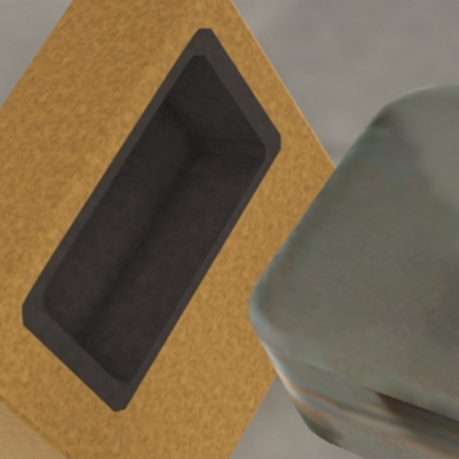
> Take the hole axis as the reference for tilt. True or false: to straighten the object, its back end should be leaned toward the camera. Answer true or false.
true
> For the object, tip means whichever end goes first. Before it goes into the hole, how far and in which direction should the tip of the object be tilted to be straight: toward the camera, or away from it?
3° away from the camera
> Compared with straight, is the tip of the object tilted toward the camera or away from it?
The tip is tilted 3° toward the camera.
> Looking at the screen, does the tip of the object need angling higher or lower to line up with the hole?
Lower
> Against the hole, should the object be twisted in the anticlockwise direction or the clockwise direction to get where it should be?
anticlockwise
